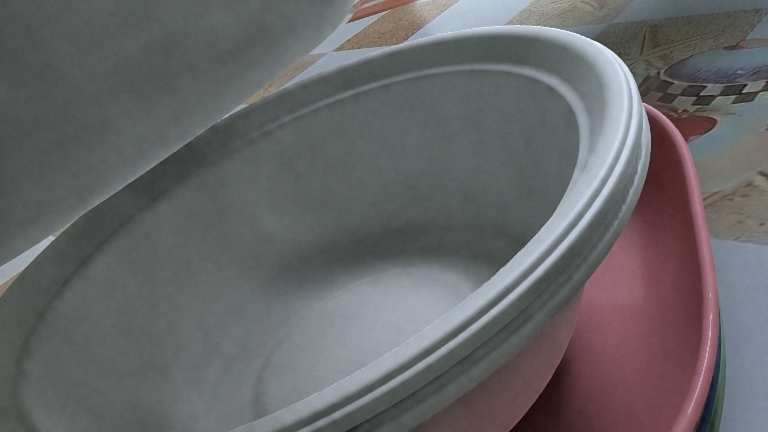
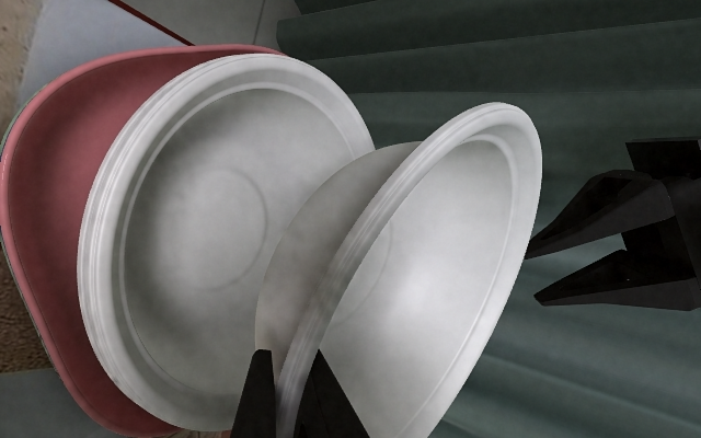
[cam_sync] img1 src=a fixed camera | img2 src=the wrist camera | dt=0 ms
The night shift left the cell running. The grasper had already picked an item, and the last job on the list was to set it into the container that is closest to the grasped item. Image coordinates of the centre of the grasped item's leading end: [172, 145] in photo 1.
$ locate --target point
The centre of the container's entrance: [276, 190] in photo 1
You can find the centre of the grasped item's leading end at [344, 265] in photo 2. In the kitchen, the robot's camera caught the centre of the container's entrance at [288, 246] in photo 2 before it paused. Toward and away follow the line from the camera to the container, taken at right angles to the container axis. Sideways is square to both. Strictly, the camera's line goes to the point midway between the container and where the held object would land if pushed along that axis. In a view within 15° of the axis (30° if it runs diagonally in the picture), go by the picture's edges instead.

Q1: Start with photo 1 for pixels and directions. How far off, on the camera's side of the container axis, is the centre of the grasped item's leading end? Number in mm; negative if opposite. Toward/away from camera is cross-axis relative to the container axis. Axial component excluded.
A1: 2
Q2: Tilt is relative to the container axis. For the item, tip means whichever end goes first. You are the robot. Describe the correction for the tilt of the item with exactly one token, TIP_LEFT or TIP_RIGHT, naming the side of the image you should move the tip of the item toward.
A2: TIP_LEFT
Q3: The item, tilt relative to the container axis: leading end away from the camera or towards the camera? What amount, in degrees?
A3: Towards, 12°
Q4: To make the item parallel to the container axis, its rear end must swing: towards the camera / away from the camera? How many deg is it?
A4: Towards, 12°
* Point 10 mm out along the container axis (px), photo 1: [251, 147]
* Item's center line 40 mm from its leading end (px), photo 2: [434, 317]
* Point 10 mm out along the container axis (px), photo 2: [308, 251]
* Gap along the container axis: 18 mm
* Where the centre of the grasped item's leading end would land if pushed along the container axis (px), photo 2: [308, 255]
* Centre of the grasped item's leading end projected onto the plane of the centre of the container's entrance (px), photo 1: [223, 226]
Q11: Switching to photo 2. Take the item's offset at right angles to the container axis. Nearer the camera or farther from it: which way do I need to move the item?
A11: Nearer the camera.
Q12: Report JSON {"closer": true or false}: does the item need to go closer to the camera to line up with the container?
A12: {"closer": true}
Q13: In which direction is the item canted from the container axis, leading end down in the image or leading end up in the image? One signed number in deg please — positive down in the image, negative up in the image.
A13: -13
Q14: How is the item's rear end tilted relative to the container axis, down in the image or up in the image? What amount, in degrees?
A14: Down, 13°
